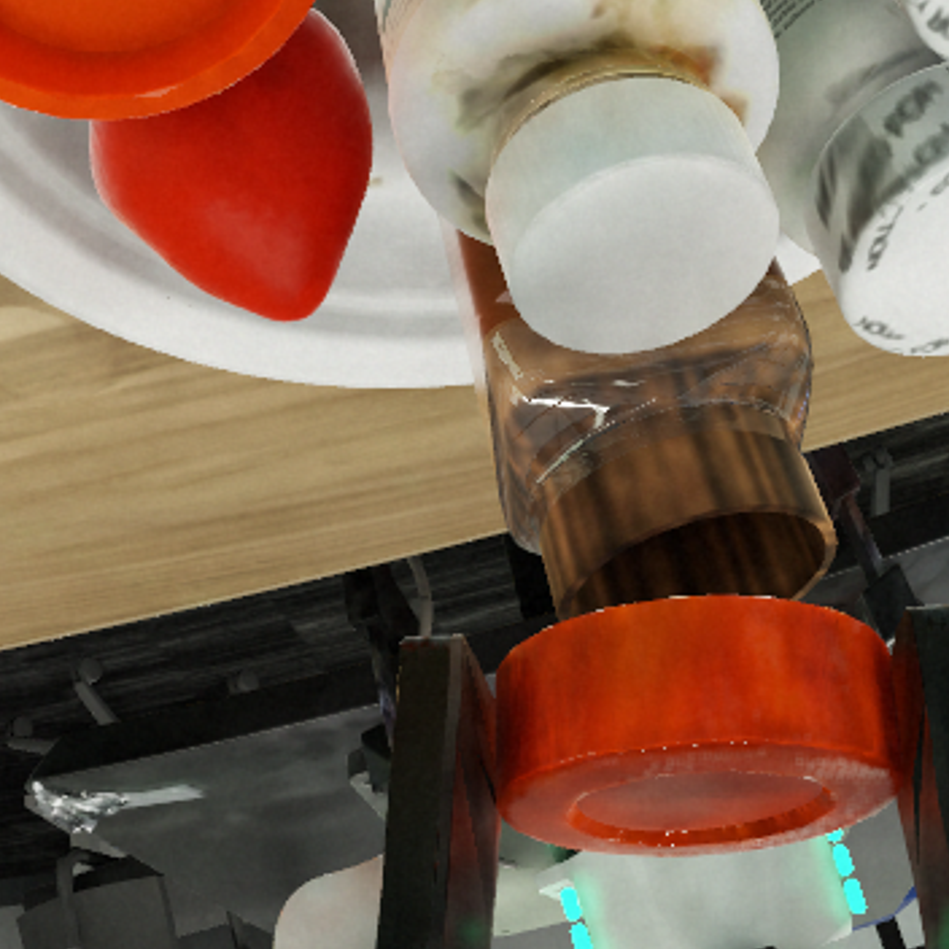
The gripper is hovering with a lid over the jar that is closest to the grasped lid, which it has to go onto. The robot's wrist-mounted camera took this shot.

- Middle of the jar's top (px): [700, 587]
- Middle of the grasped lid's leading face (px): [693, 681]
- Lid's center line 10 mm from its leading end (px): [698, 765]
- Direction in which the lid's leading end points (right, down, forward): [-0.02, -0.78, 0.62]
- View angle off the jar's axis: 64.5°
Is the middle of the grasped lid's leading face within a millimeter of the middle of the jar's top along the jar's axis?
No
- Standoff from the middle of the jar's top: 16.6 mm
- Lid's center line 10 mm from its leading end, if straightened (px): [719, 762]
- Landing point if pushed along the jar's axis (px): [653, 556]
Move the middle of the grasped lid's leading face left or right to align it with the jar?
Right
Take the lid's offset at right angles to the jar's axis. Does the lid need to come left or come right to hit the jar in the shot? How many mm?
Right, 4.3 mm
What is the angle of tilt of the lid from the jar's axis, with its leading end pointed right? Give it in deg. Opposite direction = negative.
13.0
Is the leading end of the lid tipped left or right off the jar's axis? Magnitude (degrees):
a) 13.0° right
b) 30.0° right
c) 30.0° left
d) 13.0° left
a
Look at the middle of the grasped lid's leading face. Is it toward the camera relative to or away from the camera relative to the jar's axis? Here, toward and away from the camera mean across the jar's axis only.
Toward
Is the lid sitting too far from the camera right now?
No
